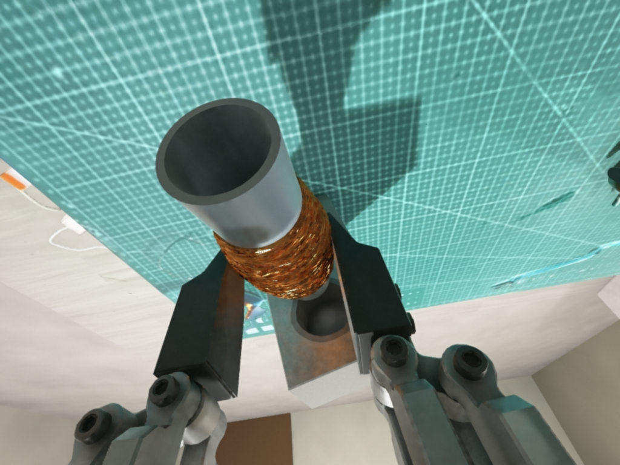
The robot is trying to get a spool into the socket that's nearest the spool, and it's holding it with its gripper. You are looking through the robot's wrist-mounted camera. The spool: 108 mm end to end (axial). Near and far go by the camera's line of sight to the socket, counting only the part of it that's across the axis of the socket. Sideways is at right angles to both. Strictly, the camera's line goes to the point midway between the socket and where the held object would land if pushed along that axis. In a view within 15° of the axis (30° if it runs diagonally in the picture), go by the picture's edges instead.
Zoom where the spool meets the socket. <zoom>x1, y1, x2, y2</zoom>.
<zoom>50, 10, 430, 390</zoom>
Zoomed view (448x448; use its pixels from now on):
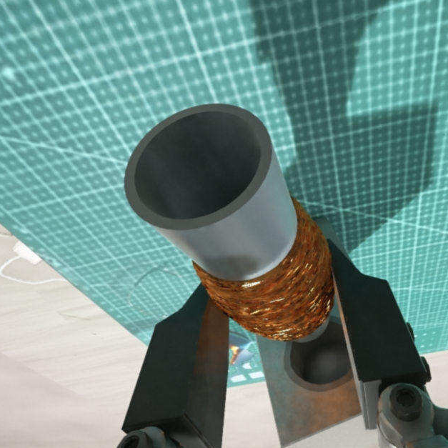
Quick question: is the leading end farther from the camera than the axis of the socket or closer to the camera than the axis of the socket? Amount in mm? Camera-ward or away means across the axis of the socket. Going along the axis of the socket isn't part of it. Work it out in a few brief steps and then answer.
Leading end at (302, 315), socket at (322, 350)
Gap along the axis ≈ 6.0 mm
Pushed straight in, it lands at (305, 321)
Its miss has a component of 33.3 px farther from the camera
Scale that way ≈ 1.91 px/mm
Offset = 33.3 / 1.91 = 17.4 mm
Answer: Farther, 17.4 mm
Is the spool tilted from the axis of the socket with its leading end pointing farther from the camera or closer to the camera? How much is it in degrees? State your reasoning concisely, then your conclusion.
If it were straight, the spool would be seen about 35° from end-on
It's seen about 16° from end-on
Its back end leans 35 - 16 = 19° closer to the camera, so its leading end points farther from the camera
Answer: Farther, 19°
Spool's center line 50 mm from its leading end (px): (278, 279)
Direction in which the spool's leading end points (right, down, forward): [0.14, 0.38, 0.91]
